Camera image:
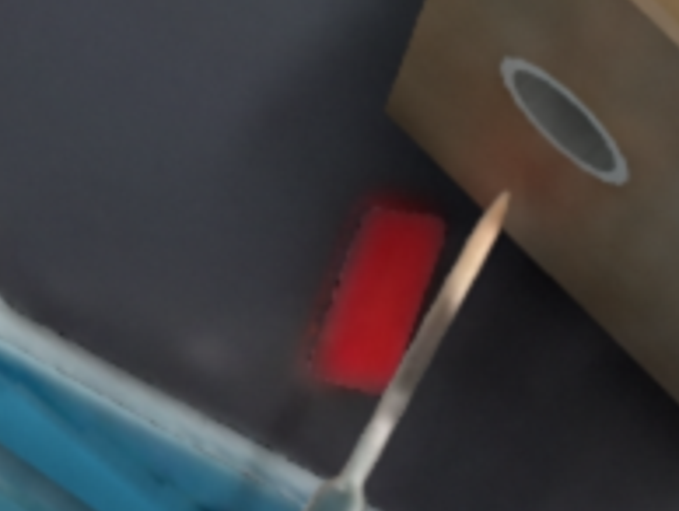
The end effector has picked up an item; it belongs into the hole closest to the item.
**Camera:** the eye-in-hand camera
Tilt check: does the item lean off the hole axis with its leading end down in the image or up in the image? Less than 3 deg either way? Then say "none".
up
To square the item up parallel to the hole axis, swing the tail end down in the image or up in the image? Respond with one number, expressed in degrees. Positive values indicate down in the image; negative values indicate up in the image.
-19
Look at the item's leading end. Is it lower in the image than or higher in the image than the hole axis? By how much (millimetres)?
1 mm lower
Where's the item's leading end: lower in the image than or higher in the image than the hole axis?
lower
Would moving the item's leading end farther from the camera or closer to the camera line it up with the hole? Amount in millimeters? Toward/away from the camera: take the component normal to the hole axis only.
8 mm closer
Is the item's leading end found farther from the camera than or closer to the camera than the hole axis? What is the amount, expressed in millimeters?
8 mm farther
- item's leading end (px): (507, 191)
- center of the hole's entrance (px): (563, 121)
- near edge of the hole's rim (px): (578, 106)
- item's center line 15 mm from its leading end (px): (406, 378)
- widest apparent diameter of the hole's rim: 139 px
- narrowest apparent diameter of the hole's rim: 40 px
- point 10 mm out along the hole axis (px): (449, 229)
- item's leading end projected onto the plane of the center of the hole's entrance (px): (550, 151)
